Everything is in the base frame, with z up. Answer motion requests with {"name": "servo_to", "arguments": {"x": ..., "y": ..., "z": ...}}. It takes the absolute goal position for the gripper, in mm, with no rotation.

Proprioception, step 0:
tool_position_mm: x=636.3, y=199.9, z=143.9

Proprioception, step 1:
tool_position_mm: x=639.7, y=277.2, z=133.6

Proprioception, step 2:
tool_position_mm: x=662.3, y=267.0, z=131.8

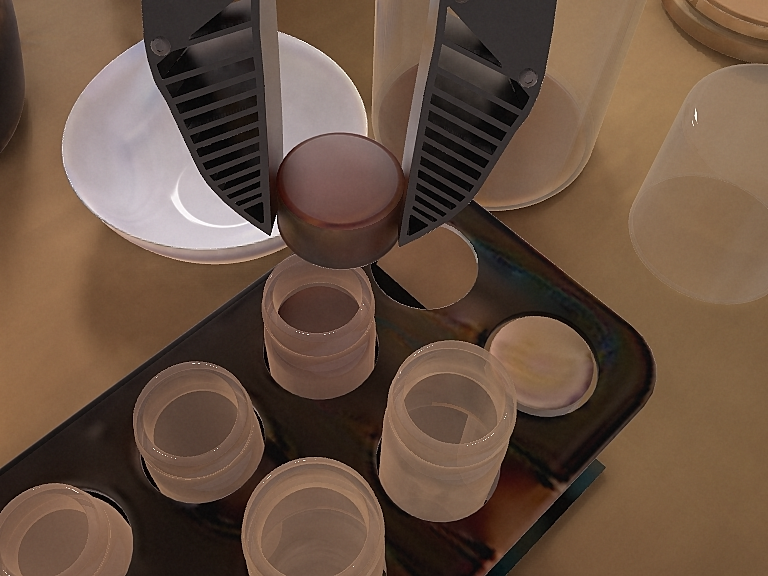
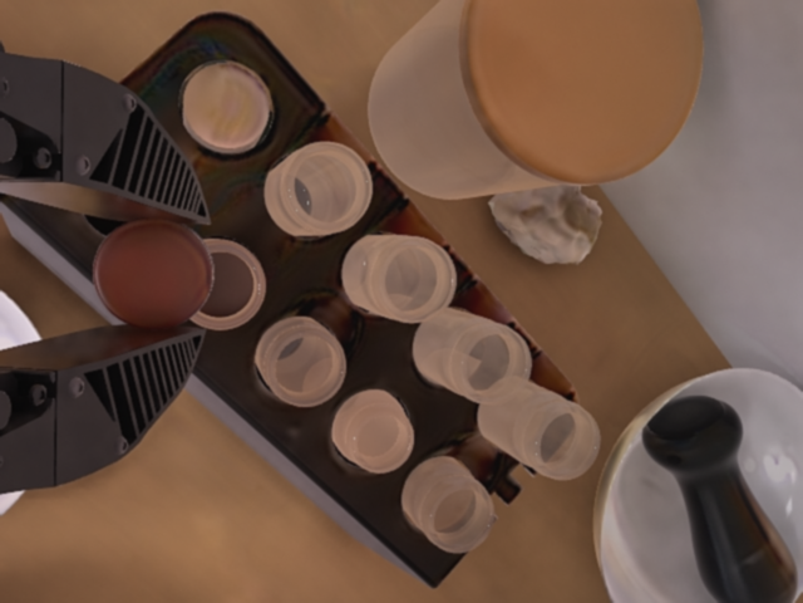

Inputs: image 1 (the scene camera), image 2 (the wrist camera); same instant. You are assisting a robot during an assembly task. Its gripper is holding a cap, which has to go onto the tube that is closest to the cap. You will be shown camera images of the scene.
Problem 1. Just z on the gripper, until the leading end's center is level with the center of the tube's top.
{"name": "servo_to", "arguments": {"x": 662.3, "y": 267.0, "z": 125.8}}
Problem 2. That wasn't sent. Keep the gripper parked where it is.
{"name": "servo_to", "arguments": {"x": 662.3, "y": 267.0, "z": 131.8}}
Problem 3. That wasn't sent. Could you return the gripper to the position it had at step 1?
{"name": "servo_to", "arguments": {"x": 639.7, "y": 277.2, "z": 133.6}}
